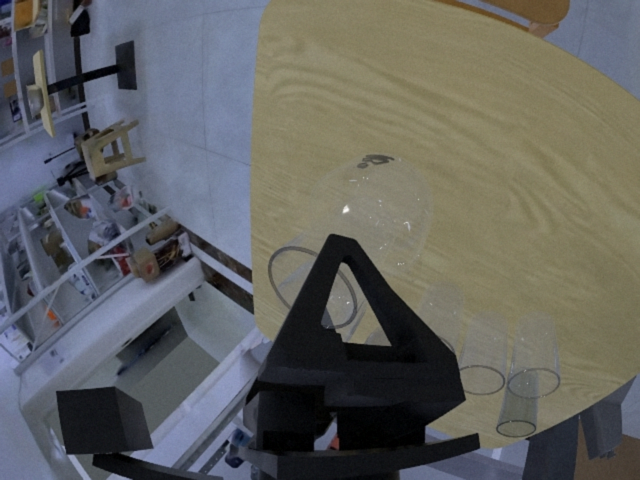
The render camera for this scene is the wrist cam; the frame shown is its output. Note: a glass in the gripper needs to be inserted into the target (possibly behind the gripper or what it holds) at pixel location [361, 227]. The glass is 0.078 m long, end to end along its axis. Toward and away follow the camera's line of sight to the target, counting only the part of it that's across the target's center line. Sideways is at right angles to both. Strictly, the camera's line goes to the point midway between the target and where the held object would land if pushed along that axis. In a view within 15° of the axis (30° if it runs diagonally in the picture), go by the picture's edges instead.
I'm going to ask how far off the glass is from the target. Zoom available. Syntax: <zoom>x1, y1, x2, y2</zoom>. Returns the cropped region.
<zoom>260, 80, 500, 320</zoom>
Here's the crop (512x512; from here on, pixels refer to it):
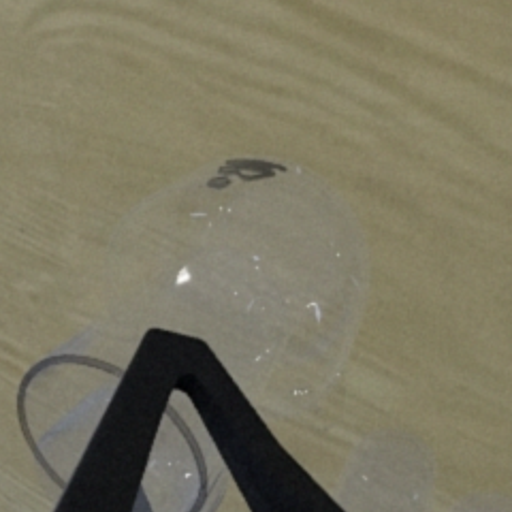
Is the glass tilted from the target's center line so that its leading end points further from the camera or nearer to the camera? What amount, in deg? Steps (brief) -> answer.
If it were straight, the glass would be seen about 37° from end-on
It's seen about 36° from end-on
Its tail end leans 37 - 36 = 1° nearer to the camera, so its leading end points further from the camera
=> further, 1°
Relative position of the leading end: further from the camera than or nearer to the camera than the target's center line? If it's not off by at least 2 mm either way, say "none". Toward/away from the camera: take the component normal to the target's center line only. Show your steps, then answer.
Leading end at [225, 307], target at [217, 315]
Gap along the axis ≈ 2.5 mm
Pushed straight in, it lands at [228, 303]
Its miss has a component of 15.9 px nearer to the camera
Scale that way ≈ 2.3 px/mm
Offset = 15.9 / 2.3 = 6.9 mm
=> nearer
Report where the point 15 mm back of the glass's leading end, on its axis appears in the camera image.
[208, 328]
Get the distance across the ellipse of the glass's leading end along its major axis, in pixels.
139 px
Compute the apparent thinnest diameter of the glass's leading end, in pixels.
112 px
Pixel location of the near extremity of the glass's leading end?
[264, 260]
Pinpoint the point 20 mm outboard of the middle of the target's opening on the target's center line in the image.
[192, 344]
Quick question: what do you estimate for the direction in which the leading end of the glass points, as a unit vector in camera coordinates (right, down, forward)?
[0.50, -0.50, 0.71]
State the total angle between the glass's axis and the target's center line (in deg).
1°
